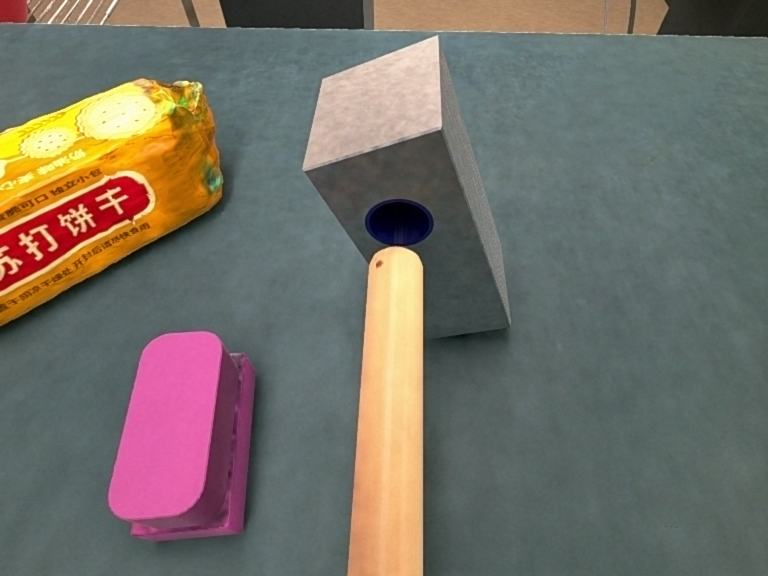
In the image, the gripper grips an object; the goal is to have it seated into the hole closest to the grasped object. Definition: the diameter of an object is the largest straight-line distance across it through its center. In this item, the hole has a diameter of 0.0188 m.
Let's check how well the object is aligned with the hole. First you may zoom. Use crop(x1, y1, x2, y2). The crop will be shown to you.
crop(240, 80, 580, 420)
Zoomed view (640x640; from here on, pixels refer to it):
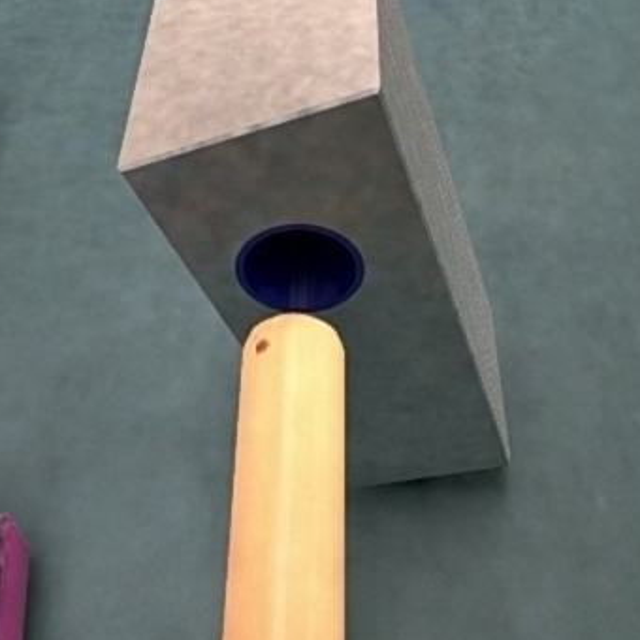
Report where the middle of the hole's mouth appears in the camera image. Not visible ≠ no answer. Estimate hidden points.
(299, 271)
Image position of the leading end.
(294, 326)
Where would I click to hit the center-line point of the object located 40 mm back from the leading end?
(285, 588)
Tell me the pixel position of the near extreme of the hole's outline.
(301, 229)
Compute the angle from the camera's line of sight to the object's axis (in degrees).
56 deg
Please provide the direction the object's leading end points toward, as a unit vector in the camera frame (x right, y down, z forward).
[0.04, -0.87, 0.49]
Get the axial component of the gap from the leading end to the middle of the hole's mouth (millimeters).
16 mm
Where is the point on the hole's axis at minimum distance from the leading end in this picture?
(296, 348)
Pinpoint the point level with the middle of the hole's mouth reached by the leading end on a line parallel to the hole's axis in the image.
(297, 248)
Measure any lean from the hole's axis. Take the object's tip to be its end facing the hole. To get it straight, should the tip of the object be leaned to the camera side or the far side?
Lean it 5° to the far side.
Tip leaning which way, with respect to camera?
Toward the camera.
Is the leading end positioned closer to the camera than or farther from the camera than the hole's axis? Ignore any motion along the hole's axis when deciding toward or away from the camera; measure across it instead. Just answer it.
closer
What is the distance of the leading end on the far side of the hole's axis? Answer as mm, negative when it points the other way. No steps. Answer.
-5
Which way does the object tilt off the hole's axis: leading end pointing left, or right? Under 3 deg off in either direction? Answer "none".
none
